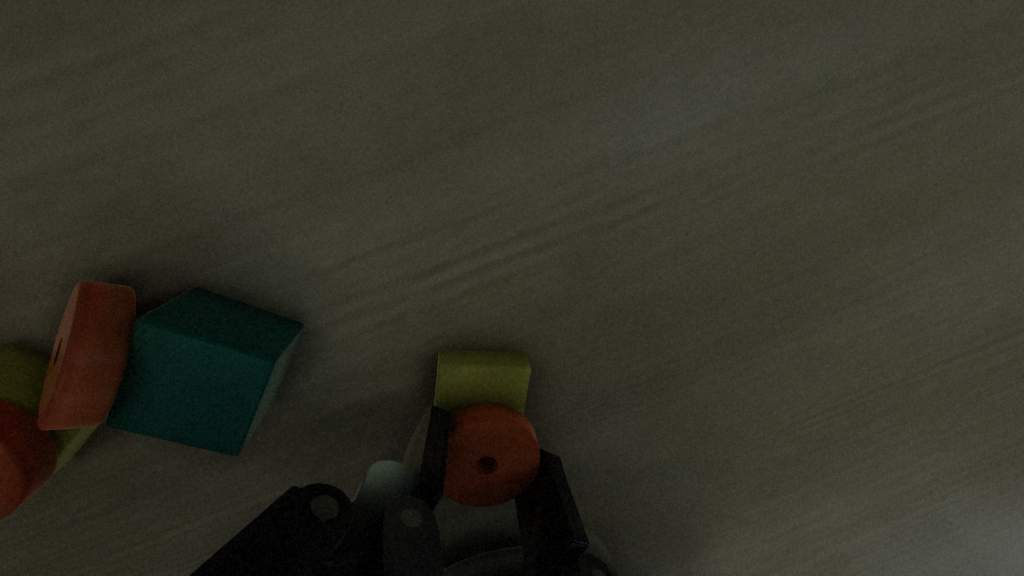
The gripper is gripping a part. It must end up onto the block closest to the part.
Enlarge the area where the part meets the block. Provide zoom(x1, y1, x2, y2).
zoom(330, 306, 600, 576)
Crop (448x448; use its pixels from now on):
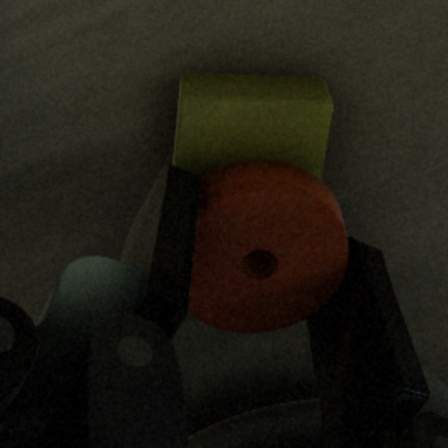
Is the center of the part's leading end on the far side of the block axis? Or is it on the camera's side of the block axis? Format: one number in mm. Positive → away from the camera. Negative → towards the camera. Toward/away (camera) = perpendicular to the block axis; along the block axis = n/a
16
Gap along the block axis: 1 mm
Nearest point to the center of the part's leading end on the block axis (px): (252, 168)
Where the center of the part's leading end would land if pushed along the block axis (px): (256, 224)
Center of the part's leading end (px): (256, 229)
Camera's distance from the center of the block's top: 13.9 cm
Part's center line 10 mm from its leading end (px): (258, 265)
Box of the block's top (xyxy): [168, 97, 336, 225]
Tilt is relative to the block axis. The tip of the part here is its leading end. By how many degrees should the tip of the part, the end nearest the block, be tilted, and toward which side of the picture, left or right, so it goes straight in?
4° to the left
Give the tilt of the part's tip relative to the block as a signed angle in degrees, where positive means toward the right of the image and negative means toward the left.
+4°
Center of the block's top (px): (251, 164)
